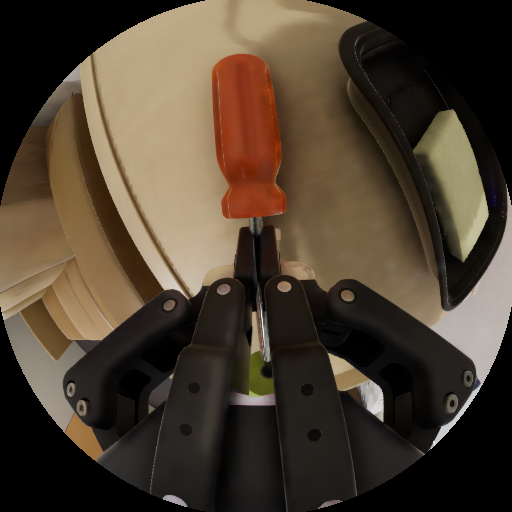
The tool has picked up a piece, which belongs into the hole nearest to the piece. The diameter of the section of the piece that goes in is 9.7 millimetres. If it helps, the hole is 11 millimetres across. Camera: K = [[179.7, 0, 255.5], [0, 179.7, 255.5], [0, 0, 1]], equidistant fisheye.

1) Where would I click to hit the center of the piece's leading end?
[269, 367]
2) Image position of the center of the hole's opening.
[269, 370]
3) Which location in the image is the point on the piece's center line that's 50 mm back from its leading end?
[264, 312]
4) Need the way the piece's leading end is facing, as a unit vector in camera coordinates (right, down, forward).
[0.10, 0.95, 0.29]
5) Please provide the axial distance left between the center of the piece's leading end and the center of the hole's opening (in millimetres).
1.7 mm
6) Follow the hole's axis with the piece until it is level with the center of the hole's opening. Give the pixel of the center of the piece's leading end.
[269, 368]
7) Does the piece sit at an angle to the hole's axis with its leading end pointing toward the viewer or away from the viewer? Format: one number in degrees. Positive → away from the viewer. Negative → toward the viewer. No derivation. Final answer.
-8.2
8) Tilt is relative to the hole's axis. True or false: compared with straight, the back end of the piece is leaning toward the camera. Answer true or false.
false
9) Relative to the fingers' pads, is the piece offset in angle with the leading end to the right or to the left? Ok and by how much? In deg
Right, 1.0 deg
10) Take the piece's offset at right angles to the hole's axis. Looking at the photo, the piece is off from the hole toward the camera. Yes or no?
No
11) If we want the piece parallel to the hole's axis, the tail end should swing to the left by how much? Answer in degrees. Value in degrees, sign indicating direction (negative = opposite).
-1.2
